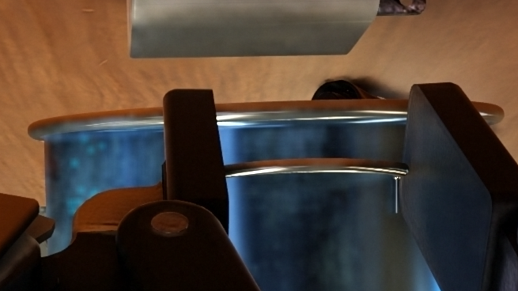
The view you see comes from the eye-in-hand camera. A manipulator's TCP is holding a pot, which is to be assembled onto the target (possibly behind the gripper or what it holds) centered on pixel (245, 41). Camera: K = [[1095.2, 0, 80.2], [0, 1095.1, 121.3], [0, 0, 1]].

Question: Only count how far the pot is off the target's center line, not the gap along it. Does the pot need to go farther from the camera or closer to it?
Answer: Closer to the camera, by 12 mm.
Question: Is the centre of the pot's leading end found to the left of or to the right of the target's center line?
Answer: right
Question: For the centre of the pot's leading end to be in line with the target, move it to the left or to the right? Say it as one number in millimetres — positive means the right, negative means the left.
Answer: -2
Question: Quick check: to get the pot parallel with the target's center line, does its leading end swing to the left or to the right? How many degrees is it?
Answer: 1° left
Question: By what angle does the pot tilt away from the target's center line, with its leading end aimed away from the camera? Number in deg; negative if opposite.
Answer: -9
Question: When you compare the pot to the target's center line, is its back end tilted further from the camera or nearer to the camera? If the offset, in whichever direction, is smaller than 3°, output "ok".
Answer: further
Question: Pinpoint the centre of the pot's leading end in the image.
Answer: (256, 117)
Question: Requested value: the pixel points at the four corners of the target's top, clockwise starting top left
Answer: (128, 20), (381, 16), (347, 59), (126, 62)
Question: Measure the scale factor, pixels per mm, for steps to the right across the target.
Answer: 5.0
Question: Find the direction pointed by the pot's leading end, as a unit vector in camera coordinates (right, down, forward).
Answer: [-0.03, -1.00, 0.06]
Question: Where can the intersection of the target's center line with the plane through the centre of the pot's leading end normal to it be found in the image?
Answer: (248, 104)
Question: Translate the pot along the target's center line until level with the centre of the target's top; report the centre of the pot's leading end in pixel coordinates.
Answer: (254, 57)
